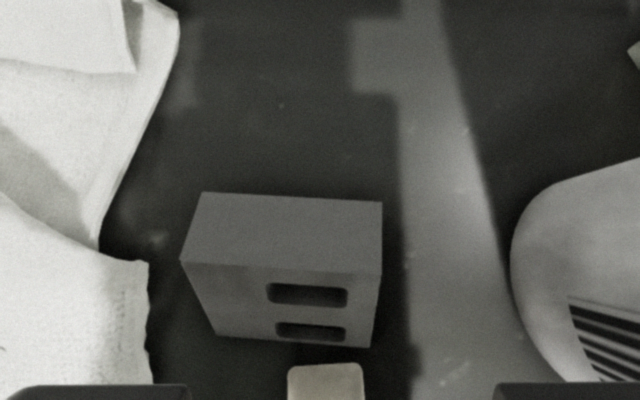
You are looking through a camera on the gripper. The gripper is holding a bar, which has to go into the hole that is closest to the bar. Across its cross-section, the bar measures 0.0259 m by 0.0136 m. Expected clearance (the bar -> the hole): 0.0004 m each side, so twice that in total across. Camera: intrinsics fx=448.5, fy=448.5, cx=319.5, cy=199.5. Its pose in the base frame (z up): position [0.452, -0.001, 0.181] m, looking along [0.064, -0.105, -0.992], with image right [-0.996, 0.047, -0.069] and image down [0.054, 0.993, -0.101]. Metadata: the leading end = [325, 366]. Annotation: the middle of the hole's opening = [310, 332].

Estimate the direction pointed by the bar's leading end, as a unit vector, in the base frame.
[0.04, -0.91, -0.41]
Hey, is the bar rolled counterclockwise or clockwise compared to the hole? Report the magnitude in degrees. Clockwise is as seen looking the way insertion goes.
5° counterclockwise
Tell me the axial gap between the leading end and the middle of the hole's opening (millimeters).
13.1
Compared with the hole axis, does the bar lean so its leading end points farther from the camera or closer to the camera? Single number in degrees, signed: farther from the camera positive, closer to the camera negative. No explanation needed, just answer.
-9
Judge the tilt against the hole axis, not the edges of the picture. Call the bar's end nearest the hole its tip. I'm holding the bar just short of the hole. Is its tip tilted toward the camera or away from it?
Toward the camera.
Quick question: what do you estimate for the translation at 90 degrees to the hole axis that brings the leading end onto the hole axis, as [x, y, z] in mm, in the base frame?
[6.9, 0.9, -2.4]
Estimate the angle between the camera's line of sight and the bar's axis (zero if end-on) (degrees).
80
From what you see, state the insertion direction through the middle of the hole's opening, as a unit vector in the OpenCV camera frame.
[0.09, -0.77, 0.63]
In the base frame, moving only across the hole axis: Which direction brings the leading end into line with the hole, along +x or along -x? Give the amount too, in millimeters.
6.9 mm +x
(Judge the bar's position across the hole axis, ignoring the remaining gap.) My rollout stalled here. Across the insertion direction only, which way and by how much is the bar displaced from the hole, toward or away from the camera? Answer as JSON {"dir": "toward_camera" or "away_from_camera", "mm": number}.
{"dir": "toward_camera", "mm": 3.4}
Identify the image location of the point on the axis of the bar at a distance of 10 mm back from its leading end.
[327, 397]
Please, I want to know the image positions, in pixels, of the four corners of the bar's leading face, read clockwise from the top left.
[287, 365], [359, 360], [360, 366], [293, 372]
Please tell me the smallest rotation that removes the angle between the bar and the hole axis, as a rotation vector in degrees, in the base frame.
[10, 3, -7]
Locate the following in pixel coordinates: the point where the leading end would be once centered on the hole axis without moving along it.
[306, 367]
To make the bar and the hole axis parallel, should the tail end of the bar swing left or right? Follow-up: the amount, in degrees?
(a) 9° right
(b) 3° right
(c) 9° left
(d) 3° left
c
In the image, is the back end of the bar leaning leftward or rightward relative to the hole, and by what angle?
Rightward, 9°
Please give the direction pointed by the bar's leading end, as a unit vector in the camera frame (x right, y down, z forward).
[-0.05, -0.86, 0.51]
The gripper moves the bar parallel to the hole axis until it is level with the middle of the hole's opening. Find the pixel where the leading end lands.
[328, 330]
